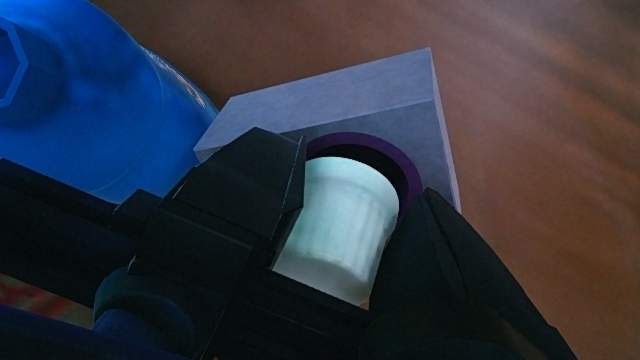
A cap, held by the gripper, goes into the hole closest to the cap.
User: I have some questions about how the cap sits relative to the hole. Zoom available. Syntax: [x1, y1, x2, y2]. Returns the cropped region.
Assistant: [160, 20, 460, 320]
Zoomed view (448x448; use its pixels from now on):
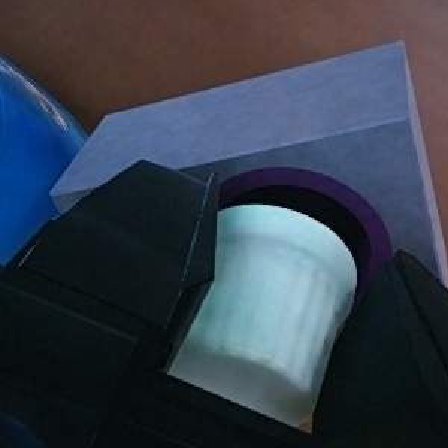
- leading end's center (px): (273, 262)
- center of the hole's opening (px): (286, 257)
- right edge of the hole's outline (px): (370, 273)
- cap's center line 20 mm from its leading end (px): (243, 371)
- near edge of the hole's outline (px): (300, 186)
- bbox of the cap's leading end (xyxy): [192, 200, 357, 314]
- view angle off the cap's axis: 50 degrees
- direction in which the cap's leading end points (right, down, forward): [0.24, -0.72, 0.66]
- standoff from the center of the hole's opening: 5.2 mm
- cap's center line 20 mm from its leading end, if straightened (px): (254, 355)
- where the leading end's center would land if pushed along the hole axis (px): (277, 242)

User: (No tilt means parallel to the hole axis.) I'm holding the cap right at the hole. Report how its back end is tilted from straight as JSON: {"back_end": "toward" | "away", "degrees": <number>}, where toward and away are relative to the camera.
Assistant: {"back_end": "away", "degrees": 11}

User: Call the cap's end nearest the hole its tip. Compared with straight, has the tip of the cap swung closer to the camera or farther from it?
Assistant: closer

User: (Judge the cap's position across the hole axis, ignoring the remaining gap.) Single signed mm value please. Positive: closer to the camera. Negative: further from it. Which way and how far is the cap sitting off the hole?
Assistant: 2.6

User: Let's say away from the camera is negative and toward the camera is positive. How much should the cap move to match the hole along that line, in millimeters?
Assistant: -2.6 mm
